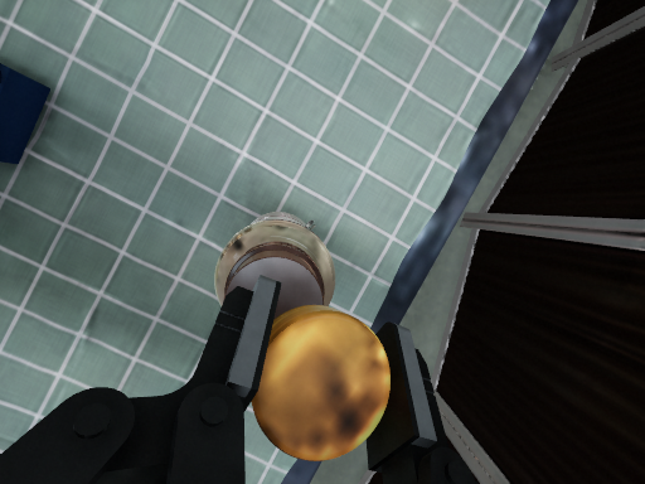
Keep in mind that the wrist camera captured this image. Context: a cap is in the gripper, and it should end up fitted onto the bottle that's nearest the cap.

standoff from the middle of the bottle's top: 1.35 cm
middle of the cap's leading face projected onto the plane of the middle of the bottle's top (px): (308, 350)
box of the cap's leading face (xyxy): [247, 304, 370, 435]
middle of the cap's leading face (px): (311, 368)
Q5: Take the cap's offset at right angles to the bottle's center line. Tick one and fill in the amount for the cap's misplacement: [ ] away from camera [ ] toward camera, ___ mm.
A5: Away from camera, 17.0 mm
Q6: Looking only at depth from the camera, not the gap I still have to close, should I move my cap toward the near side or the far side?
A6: Toward the near side.
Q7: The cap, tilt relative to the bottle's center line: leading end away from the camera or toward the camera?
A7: away
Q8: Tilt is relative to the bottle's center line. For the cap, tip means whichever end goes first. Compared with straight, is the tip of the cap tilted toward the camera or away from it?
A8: The tip is tilted 11° away from the camera.
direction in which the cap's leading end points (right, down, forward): [-0.27, 0.09, 0.96]
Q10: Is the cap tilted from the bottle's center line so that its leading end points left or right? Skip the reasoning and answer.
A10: left
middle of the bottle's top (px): (274, 305)
